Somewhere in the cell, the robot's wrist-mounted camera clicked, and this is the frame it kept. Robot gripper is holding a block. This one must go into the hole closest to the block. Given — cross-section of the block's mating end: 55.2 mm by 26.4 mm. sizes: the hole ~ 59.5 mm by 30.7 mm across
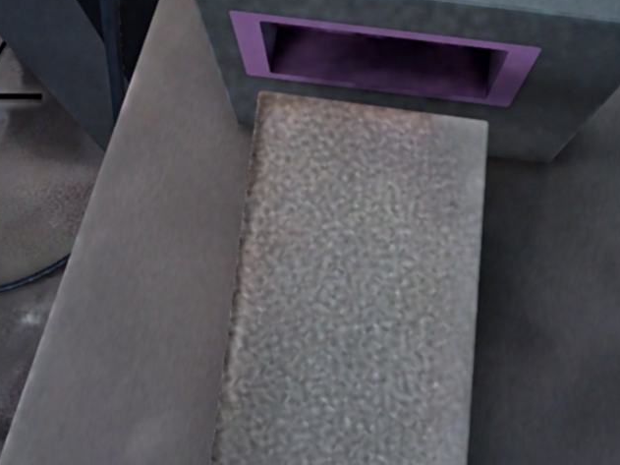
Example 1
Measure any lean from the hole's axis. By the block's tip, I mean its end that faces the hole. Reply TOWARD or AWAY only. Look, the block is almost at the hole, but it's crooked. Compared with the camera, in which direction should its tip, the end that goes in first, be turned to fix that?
AWAY
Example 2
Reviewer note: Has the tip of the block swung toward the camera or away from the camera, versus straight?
The tip has swung 3° toward the camera.
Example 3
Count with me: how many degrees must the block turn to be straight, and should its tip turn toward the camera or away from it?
3 degrees, away from the camera.
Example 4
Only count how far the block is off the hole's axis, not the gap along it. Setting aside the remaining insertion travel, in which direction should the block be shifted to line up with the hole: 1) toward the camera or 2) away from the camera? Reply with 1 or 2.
1
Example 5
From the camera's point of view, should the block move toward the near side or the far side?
Toward the near side.
